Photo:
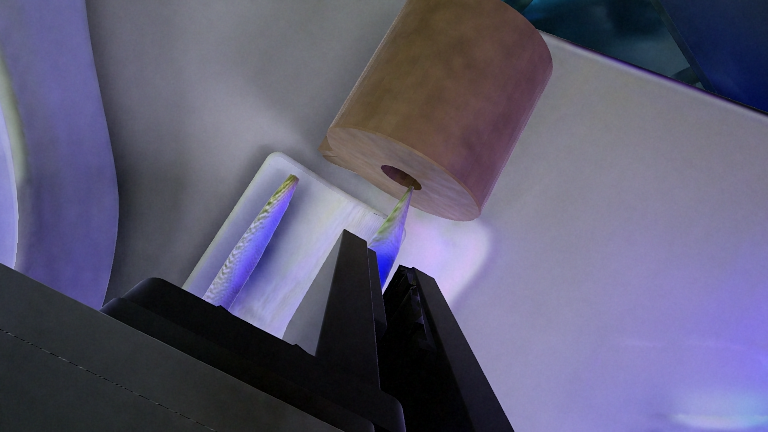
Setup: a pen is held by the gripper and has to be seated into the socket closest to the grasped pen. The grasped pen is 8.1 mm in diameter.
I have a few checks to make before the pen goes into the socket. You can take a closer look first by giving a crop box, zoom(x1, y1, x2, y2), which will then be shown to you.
zoom(320, 120, 480, 280)
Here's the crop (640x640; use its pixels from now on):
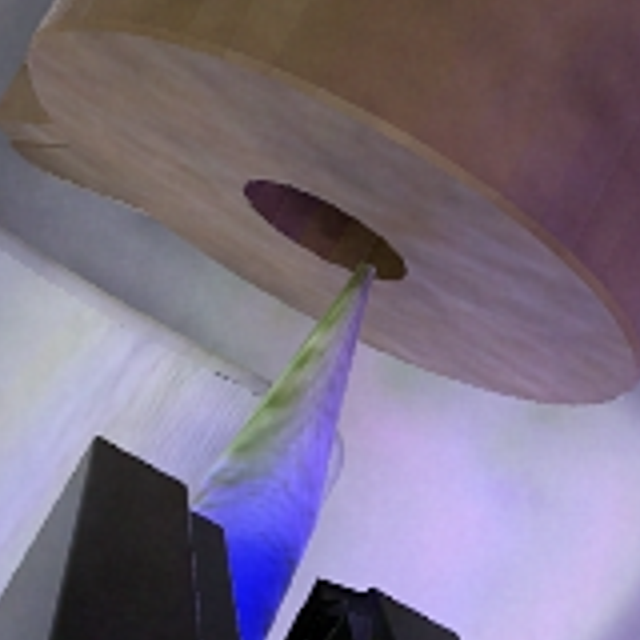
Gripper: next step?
Tilt the pen's rear end 4° left and 15° to the far side, pivoting on its leading end. Shift the pen 4 mm left. Then slide it straight in.
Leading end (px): (366, 267)
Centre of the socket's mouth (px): (324, 231)
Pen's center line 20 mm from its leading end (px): (260, 500)
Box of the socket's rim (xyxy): [242, 179, 408, 281]
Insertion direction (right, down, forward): [0.48, -0.86, 0.20]
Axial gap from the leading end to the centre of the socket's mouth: 1 mm
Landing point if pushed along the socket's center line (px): (373, 256)
